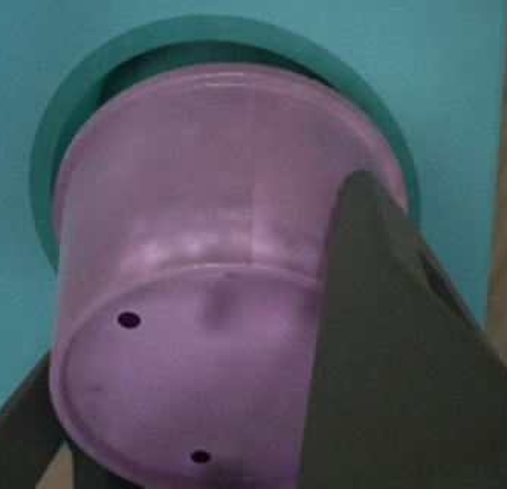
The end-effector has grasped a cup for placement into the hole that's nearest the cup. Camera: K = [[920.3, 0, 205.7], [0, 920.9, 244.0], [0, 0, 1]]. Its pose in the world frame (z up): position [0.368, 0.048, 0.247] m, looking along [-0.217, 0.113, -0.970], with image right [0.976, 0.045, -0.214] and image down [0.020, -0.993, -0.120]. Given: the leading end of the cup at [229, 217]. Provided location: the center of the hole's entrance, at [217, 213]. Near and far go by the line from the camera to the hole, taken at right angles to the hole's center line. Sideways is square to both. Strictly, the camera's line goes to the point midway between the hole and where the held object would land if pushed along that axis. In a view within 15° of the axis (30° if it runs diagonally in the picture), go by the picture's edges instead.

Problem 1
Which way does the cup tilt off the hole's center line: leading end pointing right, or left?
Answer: Left

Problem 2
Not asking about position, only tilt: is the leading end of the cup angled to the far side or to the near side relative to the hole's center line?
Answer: Near side

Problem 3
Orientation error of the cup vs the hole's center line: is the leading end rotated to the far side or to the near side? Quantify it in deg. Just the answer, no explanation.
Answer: Near side, 8 degrees

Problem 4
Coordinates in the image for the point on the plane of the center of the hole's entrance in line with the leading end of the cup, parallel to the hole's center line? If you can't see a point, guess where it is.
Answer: [239, 192]

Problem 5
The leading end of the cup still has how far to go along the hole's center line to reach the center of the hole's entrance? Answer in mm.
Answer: 10.5 mm

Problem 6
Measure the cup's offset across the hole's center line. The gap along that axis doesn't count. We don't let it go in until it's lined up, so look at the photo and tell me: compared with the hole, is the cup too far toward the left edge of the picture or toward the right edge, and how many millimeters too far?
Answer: Toward the right edge, 2.2 mm

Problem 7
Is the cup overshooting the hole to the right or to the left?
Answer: right

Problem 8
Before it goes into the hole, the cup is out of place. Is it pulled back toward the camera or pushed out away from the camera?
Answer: Pulled back

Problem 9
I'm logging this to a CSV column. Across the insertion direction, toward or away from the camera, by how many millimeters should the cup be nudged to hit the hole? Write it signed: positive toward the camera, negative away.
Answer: -5.8

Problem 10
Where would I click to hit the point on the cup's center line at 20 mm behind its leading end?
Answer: [227, 295]

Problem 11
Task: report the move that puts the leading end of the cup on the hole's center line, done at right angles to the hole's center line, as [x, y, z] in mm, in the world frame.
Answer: [-4.5, -3.6, -2.4]

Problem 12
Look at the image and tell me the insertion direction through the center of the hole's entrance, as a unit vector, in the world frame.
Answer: [0.00, 0.56, -0.83]

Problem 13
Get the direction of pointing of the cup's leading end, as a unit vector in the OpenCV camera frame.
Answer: [0.03, -0.64, 0.77]
